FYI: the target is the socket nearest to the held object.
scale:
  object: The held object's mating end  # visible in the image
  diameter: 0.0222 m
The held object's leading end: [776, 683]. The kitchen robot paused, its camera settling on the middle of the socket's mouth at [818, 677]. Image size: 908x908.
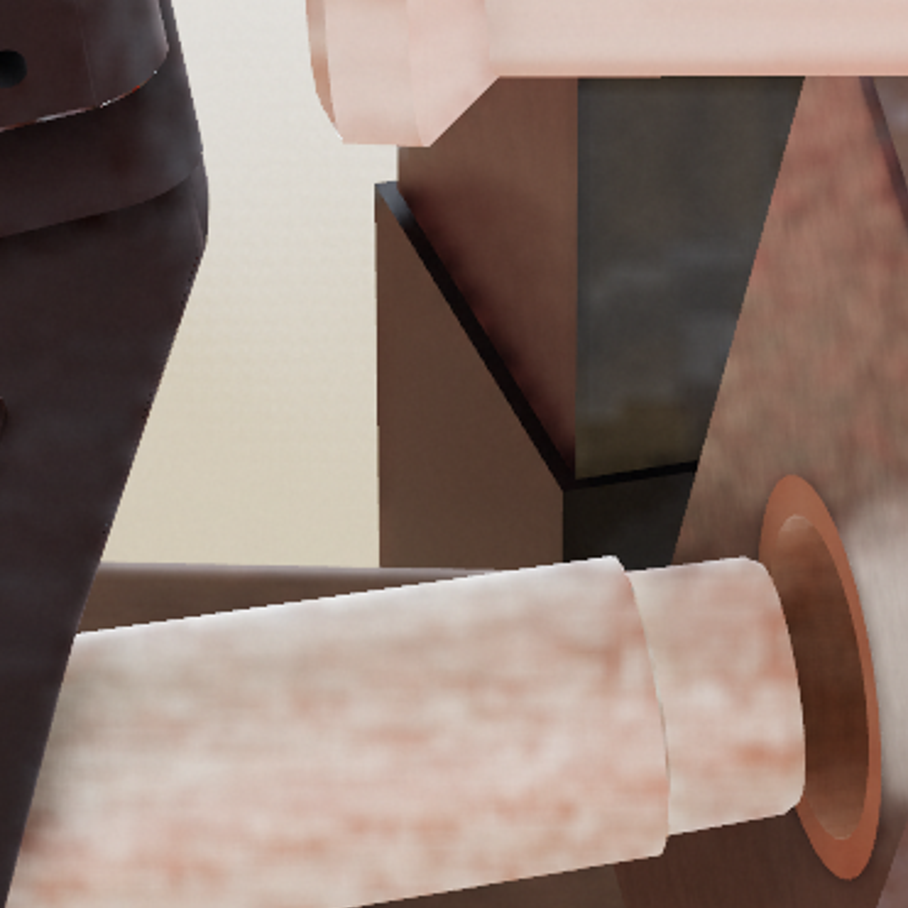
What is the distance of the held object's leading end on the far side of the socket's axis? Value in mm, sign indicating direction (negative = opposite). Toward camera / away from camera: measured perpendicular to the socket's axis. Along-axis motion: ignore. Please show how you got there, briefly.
Leading end at [776, 683], socket at [818, 677]
Gap along the axis ≈ 2.7 mm
Pushed straight in, it lands at [811, 678]
Its miss has a component of 6.4 px further from the camera
Scale that way ≈ 3.63 px/mm
Offset = 6.4 / 3.63 = 1.8 mm
Final answer: +1.8

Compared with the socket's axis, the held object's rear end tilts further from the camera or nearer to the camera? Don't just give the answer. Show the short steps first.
If it were straight, the held object would be seen about 75° from end-on
It's seen about 80° from end-on
Its rear end leans 80 - 75 = 5° further from the camera, so its leading end points nearer to the camera
Final answer: Further

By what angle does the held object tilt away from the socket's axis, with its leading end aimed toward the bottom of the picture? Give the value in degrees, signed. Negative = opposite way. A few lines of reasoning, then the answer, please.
Leading end at [776, 683]
50 mm back along its center line: [100, 790]
If it were straight, that would be at [107, 783]
The difference has a component of 6.0 px toward the bottom of the picture
At about 13.96 px/mm, that's 6.0 / 13.96 = 0.4 mm
Its rear end leans asin(0.4 / 50) = 0° that way
Final answer: 0
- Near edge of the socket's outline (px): [862, 670]
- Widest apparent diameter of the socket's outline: 327 px
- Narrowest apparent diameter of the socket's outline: 87 px
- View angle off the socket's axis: 75°
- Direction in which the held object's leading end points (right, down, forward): [0.97, -0.16, 0.18]
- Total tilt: 5°
